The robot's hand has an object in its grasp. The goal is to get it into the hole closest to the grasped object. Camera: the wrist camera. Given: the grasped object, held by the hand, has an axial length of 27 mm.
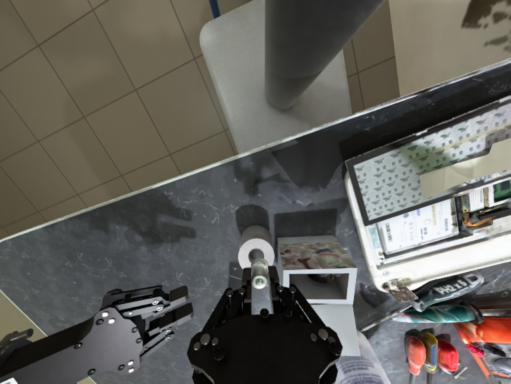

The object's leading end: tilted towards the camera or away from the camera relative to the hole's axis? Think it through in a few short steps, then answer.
Leading end at (259, 265)
20 mm back along its center line: (261, 278)
If it were straight, that would be at (261, 274)
The difference has a component of 4.5 px away from the camera
At about 1.01 px/mm, that's 4.5 / 1.01 = 4.5 mm
Its tail end leans asin(4.5 / 20) = 13° that way, so its leading end points towards the camera
So: Towards
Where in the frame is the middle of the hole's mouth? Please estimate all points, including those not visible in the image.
(256, 256)
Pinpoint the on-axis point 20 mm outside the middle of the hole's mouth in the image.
(257, 262)
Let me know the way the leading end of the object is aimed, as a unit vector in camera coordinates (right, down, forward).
[-0.04, -0.21, 0.98]
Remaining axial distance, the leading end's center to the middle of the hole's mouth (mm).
Unclear from this far: roughly 20 to 45 mm. A closer look would help.
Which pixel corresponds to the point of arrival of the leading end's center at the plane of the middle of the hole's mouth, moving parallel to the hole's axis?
(258, 254)
